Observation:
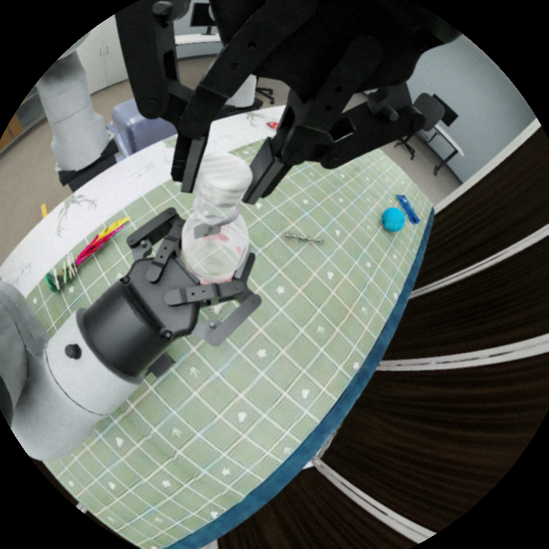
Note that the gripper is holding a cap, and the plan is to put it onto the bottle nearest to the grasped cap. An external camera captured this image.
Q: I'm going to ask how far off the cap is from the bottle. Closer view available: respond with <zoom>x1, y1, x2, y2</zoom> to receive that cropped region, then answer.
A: <zoom>150, 130, 270, 250</zoom>
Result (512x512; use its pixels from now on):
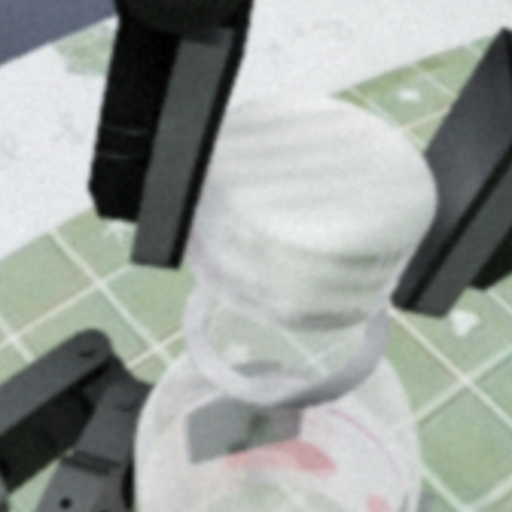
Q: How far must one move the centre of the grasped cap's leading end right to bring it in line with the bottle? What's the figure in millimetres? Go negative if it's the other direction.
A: +0.2
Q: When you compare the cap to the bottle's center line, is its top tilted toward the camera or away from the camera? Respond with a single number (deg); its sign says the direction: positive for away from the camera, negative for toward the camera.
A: +1.4
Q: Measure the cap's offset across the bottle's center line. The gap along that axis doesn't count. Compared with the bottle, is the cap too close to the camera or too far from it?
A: Too close
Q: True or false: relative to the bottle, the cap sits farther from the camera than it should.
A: False
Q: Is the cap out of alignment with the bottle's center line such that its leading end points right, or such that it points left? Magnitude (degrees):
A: Left, 12.3°
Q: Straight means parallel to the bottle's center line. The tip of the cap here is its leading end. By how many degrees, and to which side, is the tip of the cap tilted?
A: 12.3° to the left
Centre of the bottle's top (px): [286, 318]
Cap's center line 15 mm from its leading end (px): [324, 168]
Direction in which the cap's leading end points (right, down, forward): [-0.47, 0.36, 0.81]
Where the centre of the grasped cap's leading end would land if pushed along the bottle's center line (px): [284, 332]
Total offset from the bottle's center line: 3.0 mm
